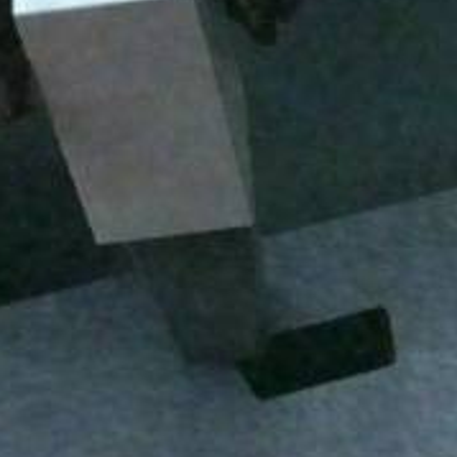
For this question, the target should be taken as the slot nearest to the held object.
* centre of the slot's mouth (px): (317, 354)
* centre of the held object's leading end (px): (226, 346)
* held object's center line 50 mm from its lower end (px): (136, 53)
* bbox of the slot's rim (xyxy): [229, 306, 395, 399]
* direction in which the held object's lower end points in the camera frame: [0.04, 0.50, 0.87]
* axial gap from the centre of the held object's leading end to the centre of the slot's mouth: 2.1 mm
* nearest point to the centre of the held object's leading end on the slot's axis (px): (316, 340)
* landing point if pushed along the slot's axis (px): (227, 360)

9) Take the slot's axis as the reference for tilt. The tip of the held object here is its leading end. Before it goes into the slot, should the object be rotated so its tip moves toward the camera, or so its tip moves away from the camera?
It should be rotated so its tip moves toward the camera.

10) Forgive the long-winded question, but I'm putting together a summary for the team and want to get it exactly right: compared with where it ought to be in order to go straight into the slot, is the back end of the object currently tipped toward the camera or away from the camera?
Toward

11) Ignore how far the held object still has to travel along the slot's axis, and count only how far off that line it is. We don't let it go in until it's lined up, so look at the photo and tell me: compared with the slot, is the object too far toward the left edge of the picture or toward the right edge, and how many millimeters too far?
Toward the left edge, 8.2 mm

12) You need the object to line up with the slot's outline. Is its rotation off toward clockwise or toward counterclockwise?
It's off toward clockwise.

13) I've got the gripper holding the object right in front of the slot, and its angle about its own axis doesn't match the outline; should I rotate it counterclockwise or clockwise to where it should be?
Rotate it 13° counterclockwise.

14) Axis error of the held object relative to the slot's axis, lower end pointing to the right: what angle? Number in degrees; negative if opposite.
5

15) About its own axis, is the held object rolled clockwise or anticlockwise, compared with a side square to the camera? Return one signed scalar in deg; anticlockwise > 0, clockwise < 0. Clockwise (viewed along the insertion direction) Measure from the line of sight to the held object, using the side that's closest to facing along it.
-11
